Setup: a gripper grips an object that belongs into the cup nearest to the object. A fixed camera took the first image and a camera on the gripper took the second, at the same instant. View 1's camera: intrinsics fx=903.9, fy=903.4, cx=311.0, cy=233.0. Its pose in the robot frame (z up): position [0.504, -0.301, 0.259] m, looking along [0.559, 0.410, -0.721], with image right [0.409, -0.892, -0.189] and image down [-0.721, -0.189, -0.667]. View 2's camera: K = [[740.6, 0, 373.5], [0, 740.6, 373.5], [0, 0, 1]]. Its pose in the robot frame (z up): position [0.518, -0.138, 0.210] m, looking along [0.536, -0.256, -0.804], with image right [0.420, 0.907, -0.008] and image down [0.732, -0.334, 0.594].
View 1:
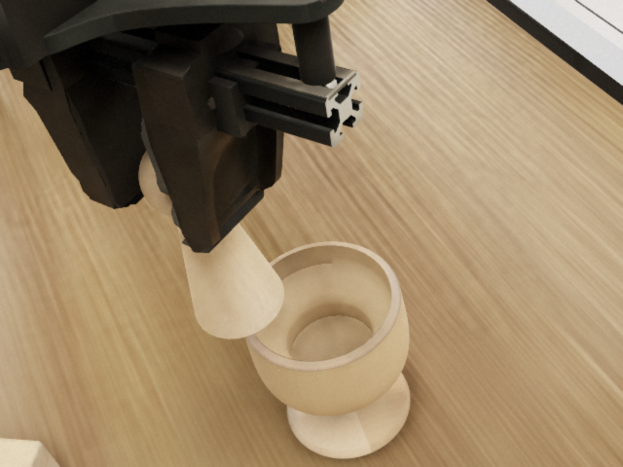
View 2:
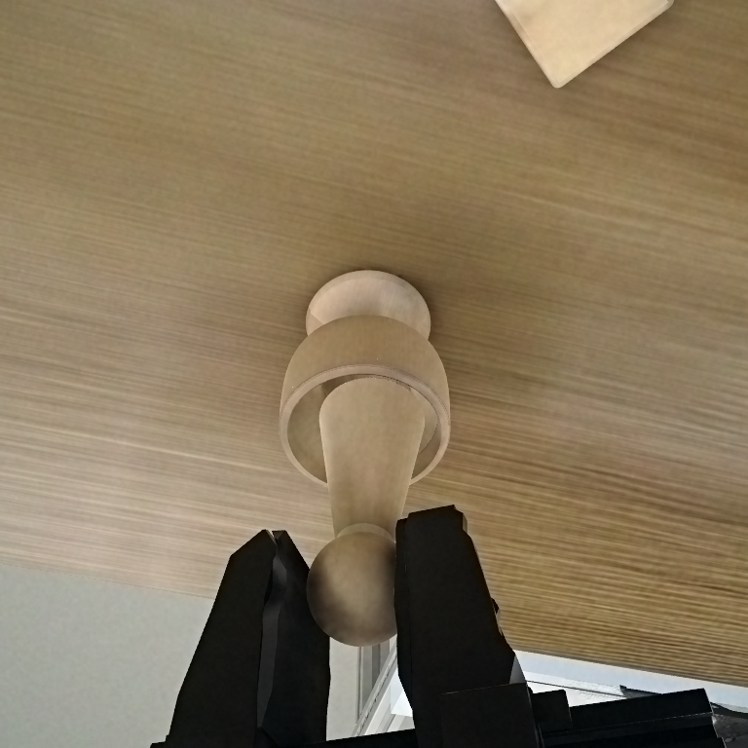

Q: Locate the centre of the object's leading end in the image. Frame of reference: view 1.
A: x=239, y=300
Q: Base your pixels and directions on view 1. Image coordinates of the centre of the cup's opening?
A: x=319, y=301
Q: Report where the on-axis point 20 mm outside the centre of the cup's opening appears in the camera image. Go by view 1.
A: x=306, y=256
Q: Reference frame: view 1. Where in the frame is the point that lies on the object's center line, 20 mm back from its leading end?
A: x=218, y=254
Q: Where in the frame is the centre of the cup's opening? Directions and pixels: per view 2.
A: x=364, y=435
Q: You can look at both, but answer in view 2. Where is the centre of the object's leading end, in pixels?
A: x=371, y=420
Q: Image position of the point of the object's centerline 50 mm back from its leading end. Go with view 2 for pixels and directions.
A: x=361, y=590
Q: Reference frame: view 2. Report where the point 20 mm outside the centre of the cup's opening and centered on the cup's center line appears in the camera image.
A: x=362, y=486
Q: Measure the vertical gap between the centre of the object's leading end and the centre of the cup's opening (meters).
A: 0.0199 m
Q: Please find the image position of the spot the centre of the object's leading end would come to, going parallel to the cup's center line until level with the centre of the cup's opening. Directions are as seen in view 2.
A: x=372, y=370
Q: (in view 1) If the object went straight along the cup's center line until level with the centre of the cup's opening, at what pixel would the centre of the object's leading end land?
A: x=256, y=343
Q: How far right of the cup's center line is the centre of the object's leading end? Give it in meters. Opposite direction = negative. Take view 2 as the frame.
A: 0.0018
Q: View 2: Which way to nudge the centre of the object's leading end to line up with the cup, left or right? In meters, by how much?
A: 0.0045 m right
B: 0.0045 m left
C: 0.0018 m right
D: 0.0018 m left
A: D
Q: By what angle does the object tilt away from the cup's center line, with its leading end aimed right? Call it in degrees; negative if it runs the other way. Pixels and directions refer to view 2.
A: 2
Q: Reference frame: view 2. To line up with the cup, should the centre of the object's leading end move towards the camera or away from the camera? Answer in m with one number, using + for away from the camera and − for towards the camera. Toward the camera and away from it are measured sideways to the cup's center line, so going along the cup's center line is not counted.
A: 0.0221
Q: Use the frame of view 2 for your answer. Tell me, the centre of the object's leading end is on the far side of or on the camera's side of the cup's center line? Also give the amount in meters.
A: camera's side, 0.0221 m
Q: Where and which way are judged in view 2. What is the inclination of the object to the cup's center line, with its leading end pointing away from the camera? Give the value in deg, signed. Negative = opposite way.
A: 2
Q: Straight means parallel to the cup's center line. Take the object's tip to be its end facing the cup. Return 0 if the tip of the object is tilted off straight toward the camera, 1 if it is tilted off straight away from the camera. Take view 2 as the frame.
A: 1
